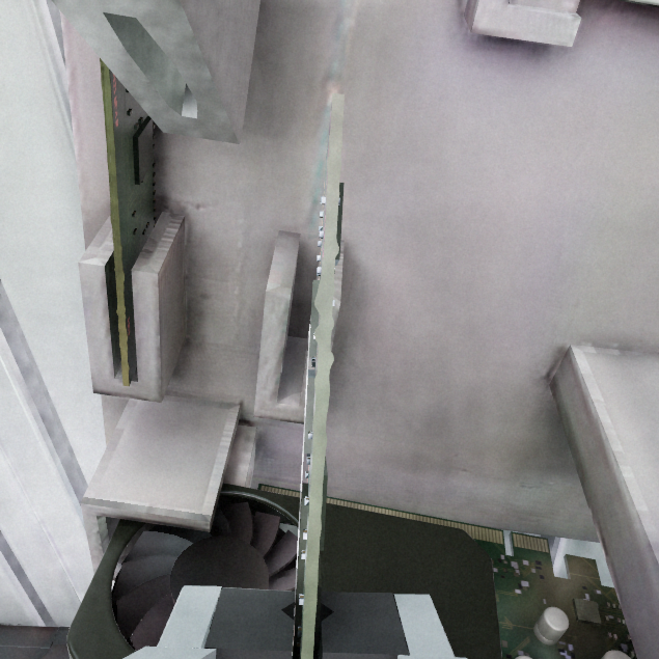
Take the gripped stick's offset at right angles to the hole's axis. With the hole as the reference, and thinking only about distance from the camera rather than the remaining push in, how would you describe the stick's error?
Further from the camera than the target
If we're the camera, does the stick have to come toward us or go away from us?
toward us
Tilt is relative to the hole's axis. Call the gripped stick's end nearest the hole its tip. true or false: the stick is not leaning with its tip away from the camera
false
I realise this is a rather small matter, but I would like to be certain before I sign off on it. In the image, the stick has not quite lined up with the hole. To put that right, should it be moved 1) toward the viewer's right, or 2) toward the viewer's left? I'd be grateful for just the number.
2
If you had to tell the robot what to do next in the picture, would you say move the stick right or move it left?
I'd say move it left.
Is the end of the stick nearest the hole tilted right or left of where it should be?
left
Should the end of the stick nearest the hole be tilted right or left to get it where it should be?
right
